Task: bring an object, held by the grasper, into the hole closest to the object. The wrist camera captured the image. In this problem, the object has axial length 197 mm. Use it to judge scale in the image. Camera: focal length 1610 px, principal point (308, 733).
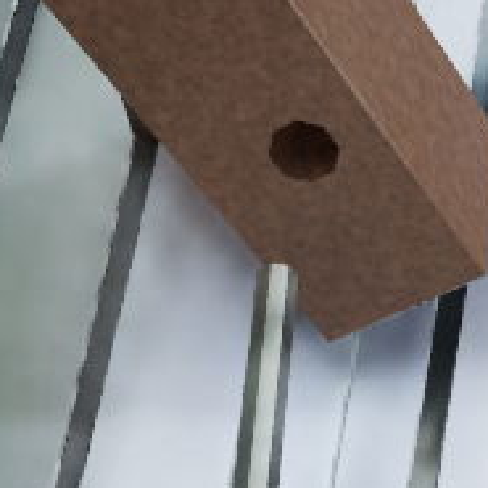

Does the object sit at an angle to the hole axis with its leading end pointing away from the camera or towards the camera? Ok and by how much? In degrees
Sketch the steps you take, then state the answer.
If it were straight, the object would be seen about 42° from end-on
It's seen about 40° from end-on
Its tail end leans 42 - 40 = 2° towards the camera, so its leading end points away from the camera
Final answer: away, 2 degrees

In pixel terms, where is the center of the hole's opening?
(303, 151)

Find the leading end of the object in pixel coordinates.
(276, 280)

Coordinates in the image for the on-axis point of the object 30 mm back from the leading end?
(261, 438)

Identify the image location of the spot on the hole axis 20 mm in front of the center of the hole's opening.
(284, 242)

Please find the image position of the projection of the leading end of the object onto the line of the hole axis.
(276, 282)

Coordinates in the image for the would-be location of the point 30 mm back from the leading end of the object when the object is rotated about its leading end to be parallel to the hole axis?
(242, 441)

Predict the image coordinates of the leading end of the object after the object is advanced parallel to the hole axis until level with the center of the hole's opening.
(304, 149)
